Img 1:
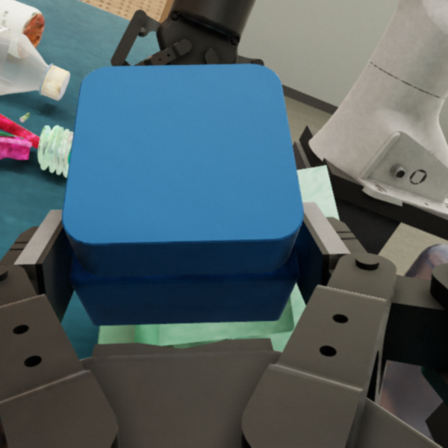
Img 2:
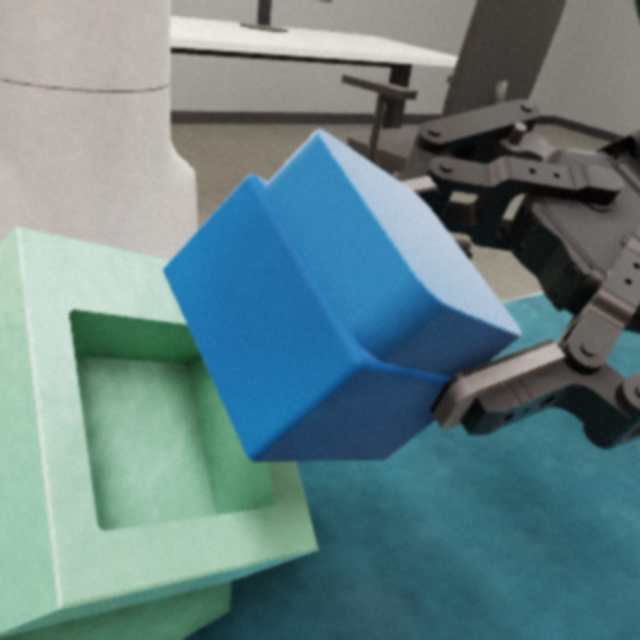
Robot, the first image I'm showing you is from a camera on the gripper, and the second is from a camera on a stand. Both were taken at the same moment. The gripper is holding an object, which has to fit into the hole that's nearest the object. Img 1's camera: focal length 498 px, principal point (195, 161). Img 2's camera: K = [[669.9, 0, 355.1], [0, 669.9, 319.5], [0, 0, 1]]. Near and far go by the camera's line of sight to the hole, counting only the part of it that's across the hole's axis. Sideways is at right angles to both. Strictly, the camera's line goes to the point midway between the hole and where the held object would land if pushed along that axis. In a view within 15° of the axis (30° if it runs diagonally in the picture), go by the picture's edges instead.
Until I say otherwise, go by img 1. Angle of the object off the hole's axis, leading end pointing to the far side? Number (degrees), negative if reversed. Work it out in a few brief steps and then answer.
Leading end at (185, 237)
50 mm back along its center line: (182, 162)
If it were straight, that would be at (141, 153)
The difference has a component of 22.3 px to the near side
At about 2.35 px/mm, that's 22.3 / 2.35 = 9.5 mm
Its tail end leans asin(9.5 / 50) = 11° that way, so its leading end points to the far side
Final answer: 11
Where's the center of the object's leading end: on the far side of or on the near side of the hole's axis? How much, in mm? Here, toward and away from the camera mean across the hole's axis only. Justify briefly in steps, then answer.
Img 1: leading end at (185, 237), hole at (209, 266)
Img 2: leading end at (280, 369), hole at (179, 414)
Let g be the gap along the axis, d the offset away from img 1's camera, and s the offset to the right in img 1
s ≈ -3.6 mm
In img 1 it looks 13.7 mm out along the axis: 0.52 g + 0.86 d + 0.01 s = 13.7
In img 2 it looks 31.7 mm out along the axis: 0.66 g - 0.75 d + 0.04 s = 31.7
Solving: g = 39.4 mm, d = -7.8 mm
Final answer: Near side, 7.8 mm
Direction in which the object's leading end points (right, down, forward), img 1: [0.00, 0.57, 0.82]
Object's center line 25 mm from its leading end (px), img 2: (337, 317)
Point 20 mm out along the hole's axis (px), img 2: (218, 391)
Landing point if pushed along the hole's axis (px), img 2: (200, 415)
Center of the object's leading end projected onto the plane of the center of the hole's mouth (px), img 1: (209, 283)
